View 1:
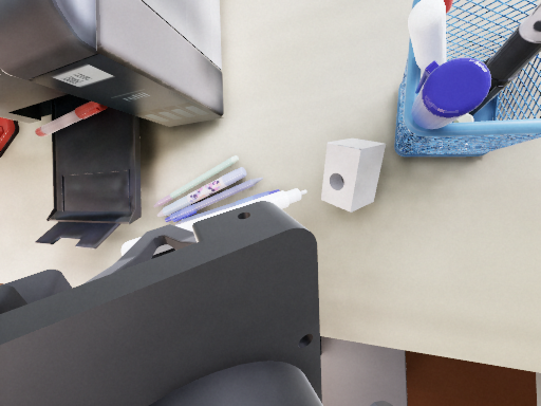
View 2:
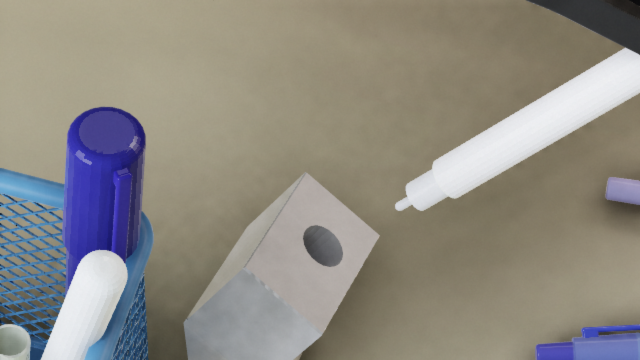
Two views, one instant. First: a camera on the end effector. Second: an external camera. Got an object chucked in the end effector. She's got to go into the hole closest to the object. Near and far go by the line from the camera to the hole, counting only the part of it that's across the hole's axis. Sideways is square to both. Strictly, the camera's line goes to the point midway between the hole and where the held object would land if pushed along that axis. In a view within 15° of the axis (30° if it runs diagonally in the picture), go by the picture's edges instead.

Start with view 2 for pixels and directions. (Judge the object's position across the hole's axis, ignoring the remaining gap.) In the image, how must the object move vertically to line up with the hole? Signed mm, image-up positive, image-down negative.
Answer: +6 mm
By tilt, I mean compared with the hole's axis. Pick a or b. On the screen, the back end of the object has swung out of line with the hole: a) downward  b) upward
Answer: a
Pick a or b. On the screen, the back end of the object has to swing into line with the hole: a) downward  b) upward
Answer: b
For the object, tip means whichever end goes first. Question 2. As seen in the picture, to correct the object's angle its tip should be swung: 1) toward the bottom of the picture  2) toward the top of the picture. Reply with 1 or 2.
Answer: 1
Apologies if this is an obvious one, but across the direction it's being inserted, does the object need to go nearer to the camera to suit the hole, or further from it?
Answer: nearer
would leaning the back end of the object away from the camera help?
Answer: no
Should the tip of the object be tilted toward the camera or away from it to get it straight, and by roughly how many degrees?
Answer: Away from the camera, 10°
